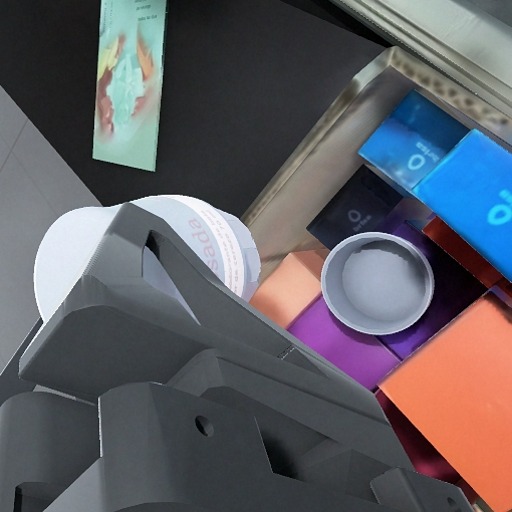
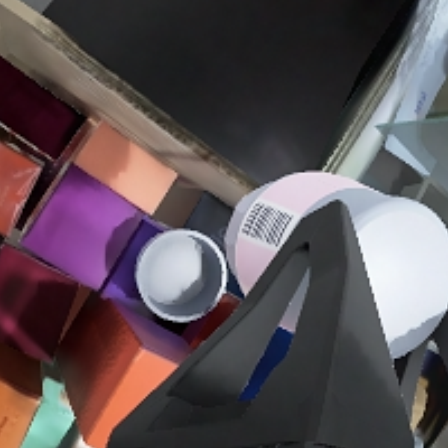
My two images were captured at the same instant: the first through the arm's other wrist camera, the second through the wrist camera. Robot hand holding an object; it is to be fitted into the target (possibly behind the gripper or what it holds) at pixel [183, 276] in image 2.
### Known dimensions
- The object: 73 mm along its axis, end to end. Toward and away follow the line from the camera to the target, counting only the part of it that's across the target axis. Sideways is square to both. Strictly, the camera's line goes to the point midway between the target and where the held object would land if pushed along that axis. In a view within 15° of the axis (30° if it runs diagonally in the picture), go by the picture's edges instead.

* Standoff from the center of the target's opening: 108 mm
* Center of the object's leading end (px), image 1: [206, 264]
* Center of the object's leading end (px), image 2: [281, 239]
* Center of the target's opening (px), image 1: [372, 283]
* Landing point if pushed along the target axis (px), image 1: [308, 252]
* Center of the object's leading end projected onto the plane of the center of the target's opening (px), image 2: [199, 214]
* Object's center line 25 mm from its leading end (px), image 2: [312, 251]
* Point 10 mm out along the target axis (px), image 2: [188, 280]
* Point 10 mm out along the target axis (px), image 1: [367, 285]
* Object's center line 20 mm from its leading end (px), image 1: [180, 269]

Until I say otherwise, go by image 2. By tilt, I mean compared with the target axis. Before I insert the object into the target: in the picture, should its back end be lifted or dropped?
Lifted

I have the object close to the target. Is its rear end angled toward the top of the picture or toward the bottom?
Bottom
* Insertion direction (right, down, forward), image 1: [0.66, -0.04, 0.75]

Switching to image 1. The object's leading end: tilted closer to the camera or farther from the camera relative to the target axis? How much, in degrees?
2° farther

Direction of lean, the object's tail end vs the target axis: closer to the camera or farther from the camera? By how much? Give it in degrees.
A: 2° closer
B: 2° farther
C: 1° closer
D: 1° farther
A
